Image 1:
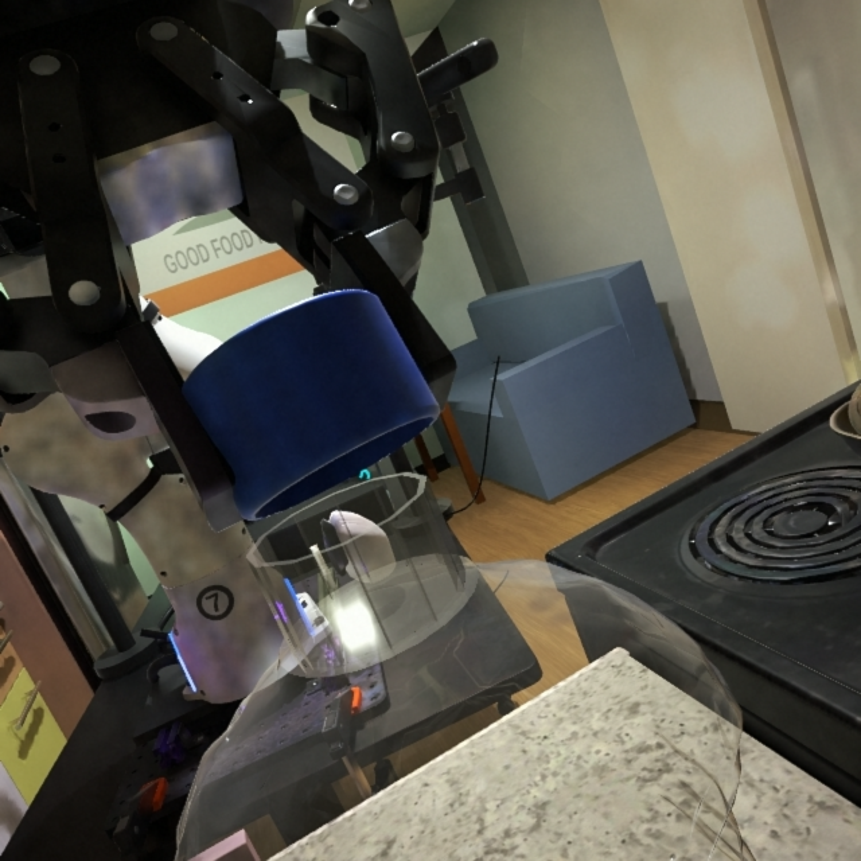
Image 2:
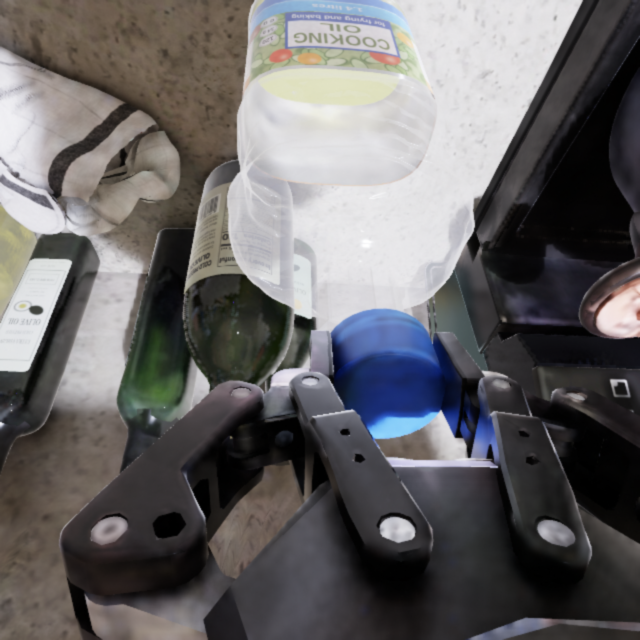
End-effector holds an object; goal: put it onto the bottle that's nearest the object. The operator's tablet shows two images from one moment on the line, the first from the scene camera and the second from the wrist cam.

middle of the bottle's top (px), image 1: (337, 515)
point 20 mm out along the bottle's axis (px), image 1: (294, 418)
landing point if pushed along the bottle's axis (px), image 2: (374, 335)
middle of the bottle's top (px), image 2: (361, 337)
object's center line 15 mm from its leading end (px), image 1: (308, 399)
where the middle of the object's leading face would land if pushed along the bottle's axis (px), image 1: (361, 502)
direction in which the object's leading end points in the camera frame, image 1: [0.49, 0.86, -0.10]
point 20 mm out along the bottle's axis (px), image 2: (365, 381)

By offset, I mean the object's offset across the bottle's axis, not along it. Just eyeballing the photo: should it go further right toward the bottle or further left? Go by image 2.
It should go further left.

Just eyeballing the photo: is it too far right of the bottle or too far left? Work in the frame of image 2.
It's too far right.
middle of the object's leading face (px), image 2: (376, 351)
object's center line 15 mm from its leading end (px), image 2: (381, 377)

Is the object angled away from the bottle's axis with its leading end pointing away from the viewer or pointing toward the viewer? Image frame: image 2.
away
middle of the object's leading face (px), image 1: (346, 468)

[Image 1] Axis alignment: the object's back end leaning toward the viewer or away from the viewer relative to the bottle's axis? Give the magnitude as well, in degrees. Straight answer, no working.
19 degrees away

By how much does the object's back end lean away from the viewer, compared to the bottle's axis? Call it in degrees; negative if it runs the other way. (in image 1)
19
